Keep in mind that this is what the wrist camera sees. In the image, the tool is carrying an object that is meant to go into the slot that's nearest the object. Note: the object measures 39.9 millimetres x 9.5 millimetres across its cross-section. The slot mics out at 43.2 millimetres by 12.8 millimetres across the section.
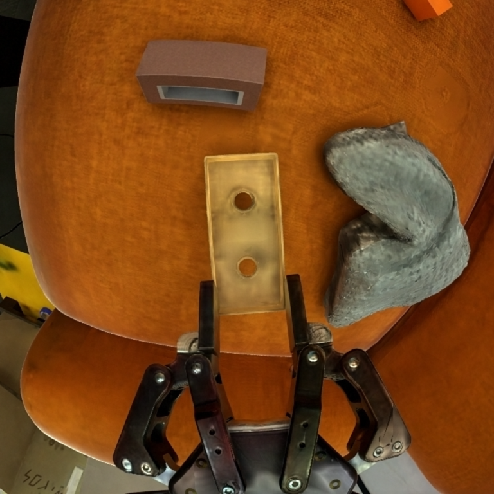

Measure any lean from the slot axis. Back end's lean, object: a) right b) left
a

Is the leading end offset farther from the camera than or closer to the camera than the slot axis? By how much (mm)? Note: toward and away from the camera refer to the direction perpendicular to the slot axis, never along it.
8 mm farther

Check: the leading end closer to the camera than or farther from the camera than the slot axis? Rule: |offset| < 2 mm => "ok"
farther

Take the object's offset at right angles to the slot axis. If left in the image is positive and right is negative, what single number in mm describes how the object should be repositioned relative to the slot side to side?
+28 mm

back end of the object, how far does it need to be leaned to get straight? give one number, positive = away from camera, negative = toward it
-3.2°

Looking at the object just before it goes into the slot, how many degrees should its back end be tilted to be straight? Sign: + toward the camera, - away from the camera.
+3.2°

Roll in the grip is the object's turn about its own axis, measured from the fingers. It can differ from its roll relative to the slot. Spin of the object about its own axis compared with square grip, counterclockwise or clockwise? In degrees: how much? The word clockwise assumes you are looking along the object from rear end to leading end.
3.4° clockwise

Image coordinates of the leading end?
(240, 156)

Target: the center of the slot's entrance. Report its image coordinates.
(200, 94)

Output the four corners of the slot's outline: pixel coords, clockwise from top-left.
(161, 86), (239, 92), (237, 104), (164, 98)

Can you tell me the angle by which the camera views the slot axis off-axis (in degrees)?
55.9

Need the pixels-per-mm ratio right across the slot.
1.8

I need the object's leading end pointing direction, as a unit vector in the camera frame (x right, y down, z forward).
[-0.06, -1.00, -0.07]

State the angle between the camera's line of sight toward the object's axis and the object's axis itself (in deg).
73.2

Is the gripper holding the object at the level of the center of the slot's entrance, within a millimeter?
no

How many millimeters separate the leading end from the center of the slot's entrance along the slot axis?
33 mm

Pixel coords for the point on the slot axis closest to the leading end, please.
(190, 144)

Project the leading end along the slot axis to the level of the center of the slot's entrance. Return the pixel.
(246, 107)
